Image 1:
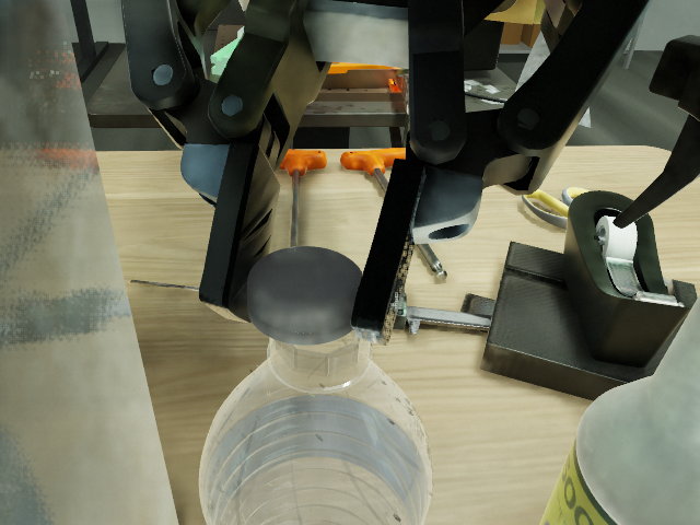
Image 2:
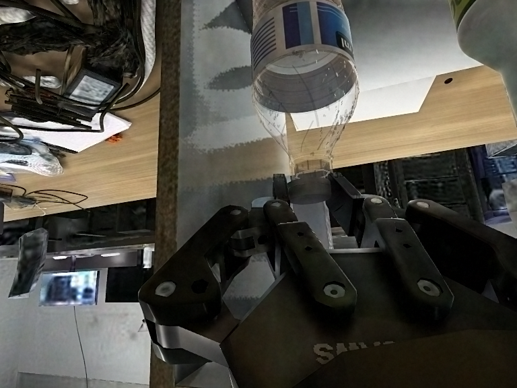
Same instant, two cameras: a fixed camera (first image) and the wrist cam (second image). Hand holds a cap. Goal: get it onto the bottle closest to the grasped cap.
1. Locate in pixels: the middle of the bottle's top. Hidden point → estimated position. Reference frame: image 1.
(320, 326)

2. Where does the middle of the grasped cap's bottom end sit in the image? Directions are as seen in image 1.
(306, 308)

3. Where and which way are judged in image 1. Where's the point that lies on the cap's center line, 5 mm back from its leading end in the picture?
(306, 290)

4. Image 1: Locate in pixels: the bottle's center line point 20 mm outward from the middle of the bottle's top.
(322, 256)

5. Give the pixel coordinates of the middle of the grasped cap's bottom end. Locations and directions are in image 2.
(307, 184)

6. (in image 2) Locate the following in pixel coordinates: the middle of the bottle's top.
(312, 174)

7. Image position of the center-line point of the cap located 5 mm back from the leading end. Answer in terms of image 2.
(308, 192)

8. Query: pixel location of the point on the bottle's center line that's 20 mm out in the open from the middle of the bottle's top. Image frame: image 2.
(315, 207)

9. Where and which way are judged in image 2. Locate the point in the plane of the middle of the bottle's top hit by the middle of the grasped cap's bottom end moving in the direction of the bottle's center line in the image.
(306, 175)

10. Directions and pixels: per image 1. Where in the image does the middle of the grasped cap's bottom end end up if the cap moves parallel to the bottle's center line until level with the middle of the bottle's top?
(305, 325)

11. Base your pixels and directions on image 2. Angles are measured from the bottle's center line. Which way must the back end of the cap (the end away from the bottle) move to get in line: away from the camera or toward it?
Away from the camera

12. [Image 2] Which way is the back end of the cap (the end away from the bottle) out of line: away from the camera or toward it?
Toward it

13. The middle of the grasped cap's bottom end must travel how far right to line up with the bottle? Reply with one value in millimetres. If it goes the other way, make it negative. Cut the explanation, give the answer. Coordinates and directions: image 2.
3
